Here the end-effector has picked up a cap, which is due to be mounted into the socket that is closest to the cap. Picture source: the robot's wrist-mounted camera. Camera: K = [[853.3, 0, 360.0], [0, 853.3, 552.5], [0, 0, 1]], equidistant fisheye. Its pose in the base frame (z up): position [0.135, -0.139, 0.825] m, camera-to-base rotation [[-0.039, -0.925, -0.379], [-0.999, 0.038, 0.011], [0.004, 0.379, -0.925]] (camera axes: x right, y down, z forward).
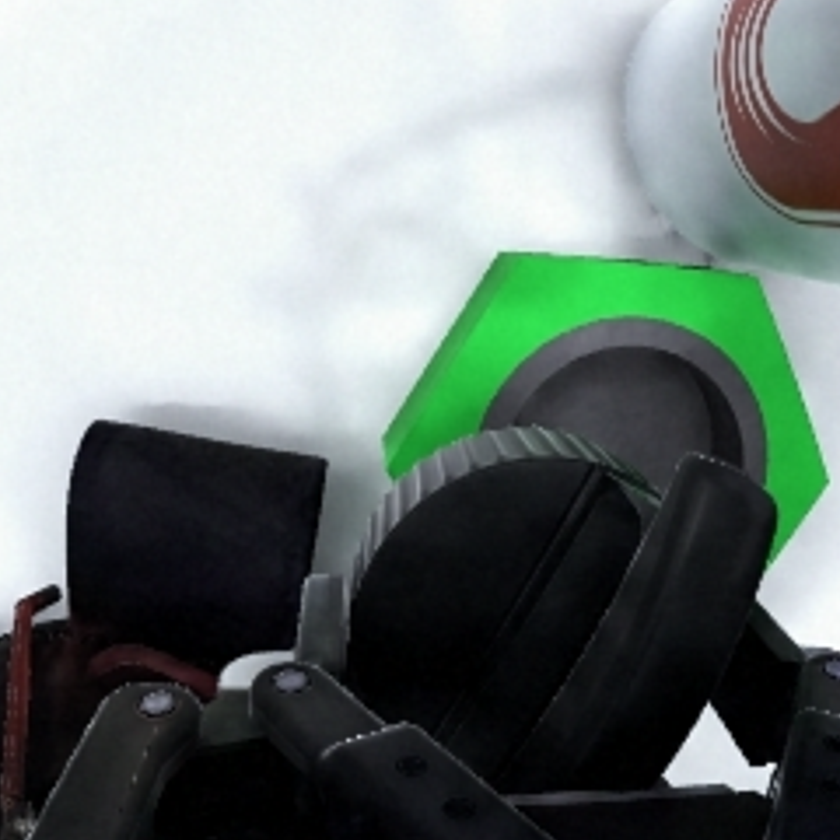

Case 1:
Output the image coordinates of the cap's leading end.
(516, 584)
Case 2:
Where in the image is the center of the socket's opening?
(626, 474)
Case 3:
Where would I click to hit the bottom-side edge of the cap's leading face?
(503, 720)
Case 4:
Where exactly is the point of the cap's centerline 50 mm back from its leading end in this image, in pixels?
(568, 720)
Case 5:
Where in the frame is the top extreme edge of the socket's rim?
(638, 345)
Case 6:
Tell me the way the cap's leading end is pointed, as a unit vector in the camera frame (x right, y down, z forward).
[0.00, -0.39, 0.92]
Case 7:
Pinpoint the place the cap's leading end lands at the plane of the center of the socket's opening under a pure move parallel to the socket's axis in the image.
(482, 501)
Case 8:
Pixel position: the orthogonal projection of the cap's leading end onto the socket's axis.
(697, 548)
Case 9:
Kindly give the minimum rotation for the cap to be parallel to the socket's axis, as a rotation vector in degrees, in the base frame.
[0, 1, 0]
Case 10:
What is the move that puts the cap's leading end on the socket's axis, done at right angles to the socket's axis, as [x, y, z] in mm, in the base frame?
[6.4, -39.7, 0.0]
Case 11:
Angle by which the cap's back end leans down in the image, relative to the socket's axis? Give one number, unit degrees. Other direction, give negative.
+1
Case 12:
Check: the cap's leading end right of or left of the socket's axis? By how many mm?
Left, 39.4 mm
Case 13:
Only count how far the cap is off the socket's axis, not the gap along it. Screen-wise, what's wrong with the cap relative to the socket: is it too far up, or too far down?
It's too far down on the screen.
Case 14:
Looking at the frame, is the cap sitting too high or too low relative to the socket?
Too low
